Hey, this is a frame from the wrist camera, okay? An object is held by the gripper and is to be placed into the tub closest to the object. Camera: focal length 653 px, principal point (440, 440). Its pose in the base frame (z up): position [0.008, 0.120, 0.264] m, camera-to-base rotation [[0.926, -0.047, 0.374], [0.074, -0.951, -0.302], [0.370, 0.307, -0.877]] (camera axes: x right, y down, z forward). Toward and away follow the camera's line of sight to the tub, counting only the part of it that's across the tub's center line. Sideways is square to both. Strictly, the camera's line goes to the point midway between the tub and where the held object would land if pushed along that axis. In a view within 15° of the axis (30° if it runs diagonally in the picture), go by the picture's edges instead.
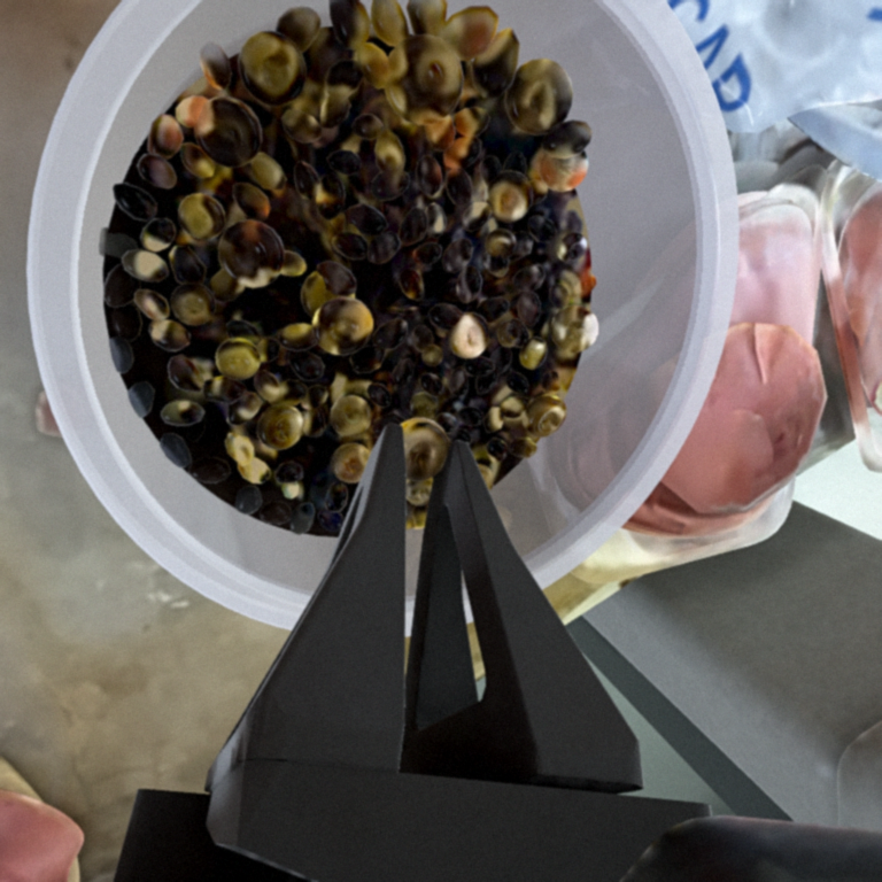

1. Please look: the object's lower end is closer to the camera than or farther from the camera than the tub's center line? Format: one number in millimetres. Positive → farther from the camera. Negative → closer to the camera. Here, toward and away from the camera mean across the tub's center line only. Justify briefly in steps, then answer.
Leading end at (414, 444), tub at (452, 319)
Gap along the axis ≈ 22.5 mm
Pushed straight in, it lands at (386, 418)
Its miss has a component of 4.6 px closer to the camera
Scale that way ≈ 3.41 px/mm
Offset = 4.6 / 3.41 = 1.3 mm
=> -1.3
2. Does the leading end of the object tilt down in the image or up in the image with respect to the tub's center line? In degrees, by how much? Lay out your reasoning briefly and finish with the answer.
Leading end at (414, 444)
10 mm back along its center line: (428, 460)
If it were straight, that would be at (429, 458)
The difference has a component of 2.3 px down in the image
At about 4.37 px/mm, that's 2.3 / 4.37 = 0.5 mm
Its rear end leans asin(0.5 / 10) = 3° that way, so its leading end points up in the image
=> Up, 3 degrees
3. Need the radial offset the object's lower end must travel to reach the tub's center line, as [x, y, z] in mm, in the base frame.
[17.1, 27.1, 0.0]
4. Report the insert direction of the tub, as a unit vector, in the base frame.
[0.00, 0.00, -1.00]
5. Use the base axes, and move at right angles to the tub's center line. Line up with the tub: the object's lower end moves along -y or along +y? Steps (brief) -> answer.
Move down in the image ≈ -32.0 mm, along [-0.50, -0.87, 0.00]
Move farther from the camera ≈ 1.4 mm, along [0.87, -0.50, 0.00]
y: -32.0 × -0.87 + 1.4 × -0.5 = 27.1 mm
=> +y
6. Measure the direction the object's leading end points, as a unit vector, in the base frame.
[0.01, 0.05, -1.00]
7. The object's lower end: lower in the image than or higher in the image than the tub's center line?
Lower
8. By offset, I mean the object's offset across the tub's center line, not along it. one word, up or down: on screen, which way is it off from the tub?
down
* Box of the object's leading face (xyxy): [385, 415, 442, 472]
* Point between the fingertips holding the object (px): (419, 444)
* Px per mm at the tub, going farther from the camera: 3.4
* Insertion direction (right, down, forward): [-0.37, -0.31, 0.88]
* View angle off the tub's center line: 24 degrees
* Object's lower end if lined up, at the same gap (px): (488, 333)
